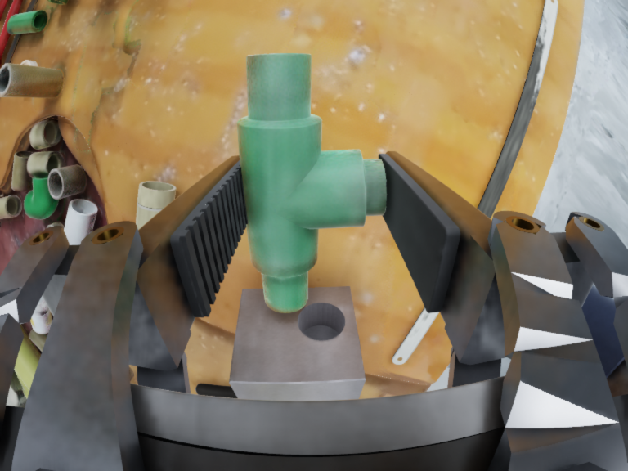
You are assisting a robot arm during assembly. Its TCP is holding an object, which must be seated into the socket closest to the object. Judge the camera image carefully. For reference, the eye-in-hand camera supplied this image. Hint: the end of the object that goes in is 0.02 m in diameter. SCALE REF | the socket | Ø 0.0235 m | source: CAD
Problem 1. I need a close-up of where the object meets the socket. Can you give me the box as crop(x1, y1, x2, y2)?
crop(150, 140, 400, 390)
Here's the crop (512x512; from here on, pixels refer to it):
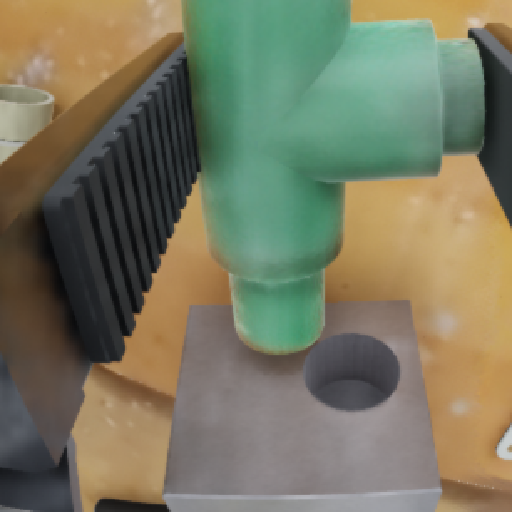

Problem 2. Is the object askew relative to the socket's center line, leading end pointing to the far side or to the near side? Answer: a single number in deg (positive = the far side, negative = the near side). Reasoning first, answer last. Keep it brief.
If it were straight, the object would be seen about 40° from end-on
It's seen about 44° from end-on
Its back end leans 44 - 40 = 4° to the far side, so its leading end points to the near side
So: -4

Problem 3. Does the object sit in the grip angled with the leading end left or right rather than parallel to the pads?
left

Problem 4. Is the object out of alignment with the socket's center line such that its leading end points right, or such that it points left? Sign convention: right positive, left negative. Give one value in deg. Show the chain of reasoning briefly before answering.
Leading end at (279, 323)
50 mm back along its center line: (267, 120)
If it were straight, that would be at (263, 130)
The difference has a component of 2.7 px right
At about 5.76 px/mm, that's 2.7 / 5.76 = 0.5 mm
Its back end leans asin(0.5 / 50) = 1° that way, so its leading end points left
So: -1

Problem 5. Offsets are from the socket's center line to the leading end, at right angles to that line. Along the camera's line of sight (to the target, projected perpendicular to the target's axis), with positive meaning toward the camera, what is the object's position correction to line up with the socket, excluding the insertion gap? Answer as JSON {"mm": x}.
{"mm": 1.9}
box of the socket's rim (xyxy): [302, 333, 400, 410]
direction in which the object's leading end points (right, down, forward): [-0.01, 0.83, 0.56]
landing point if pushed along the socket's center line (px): (283, 365)
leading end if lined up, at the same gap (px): (353, 327)
